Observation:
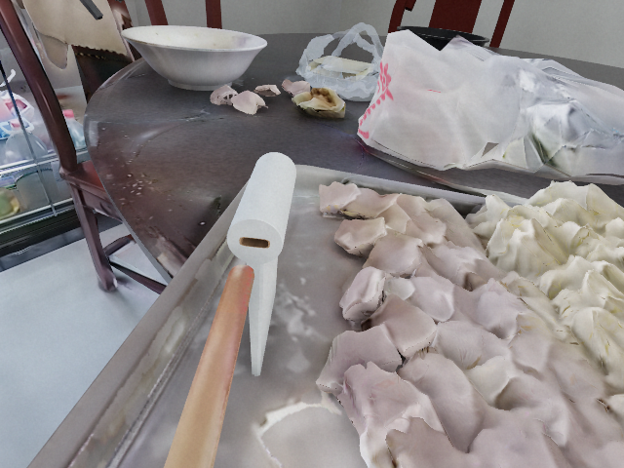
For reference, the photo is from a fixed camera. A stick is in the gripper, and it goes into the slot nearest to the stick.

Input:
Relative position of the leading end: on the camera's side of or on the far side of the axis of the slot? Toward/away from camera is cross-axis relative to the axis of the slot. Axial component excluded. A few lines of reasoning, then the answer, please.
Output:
Leading end at (243, 267), slot at (254, 242)
Gap along the axis ≈ 8.1 mm
Pushed straight in, it lands at (249, 250)
Its miss has a component of 8.8 px away from the camera
Scale that way ≈ 2.62 px/mm
Offset = 8.8 / 2.62 = 3.4 mm
Answer: Far side
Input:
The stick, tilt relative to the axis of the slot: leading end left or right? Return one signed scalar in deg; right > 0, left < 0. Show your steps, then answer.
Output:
Leading end at (243, 267)
30 mm back along its center line: (218, 360)
If it were straight, that would be at (215, 358)
The difference has a component of 3.1 px right
At about 4.69 px/mm, that's 3.1 / 4.69 = 0.7 mm
Its rear end leans asin(0.7 / 30) = 1° that way, so its leading end points left
Answer: -1
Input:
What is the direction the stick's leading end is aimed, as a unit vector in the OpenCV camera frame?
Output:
[0.03, -0.59, 0.80]
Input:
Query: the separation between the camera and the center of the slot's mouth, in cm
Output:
10.9 cm
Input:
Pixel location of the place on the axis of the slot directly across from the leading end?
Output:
(249, 260)
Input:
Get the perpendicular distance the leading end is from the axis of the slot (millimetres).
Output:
3.5 mm
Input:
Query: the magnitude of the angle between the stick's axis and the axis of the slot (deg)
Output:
2°
